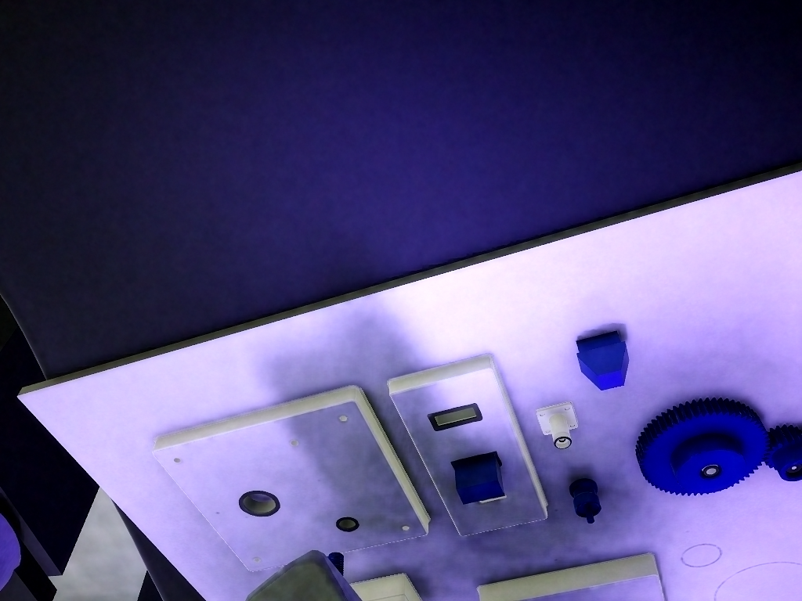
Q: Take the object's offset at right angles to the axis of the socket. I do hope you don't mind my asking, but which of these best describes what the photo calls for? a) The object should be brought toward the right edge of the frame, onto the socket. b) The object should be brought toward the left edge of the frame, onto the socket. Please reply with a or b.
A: a
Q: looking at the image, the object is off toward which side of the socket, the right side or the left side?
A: the left side
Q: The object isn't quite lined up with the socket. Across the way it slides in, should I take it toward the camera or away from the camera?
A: toward
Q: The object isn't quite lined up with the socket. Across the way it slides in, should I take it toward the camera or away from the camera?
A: toward
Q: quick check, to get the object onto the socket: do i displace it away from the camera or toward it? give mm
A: toward the camera, 2.4 mm
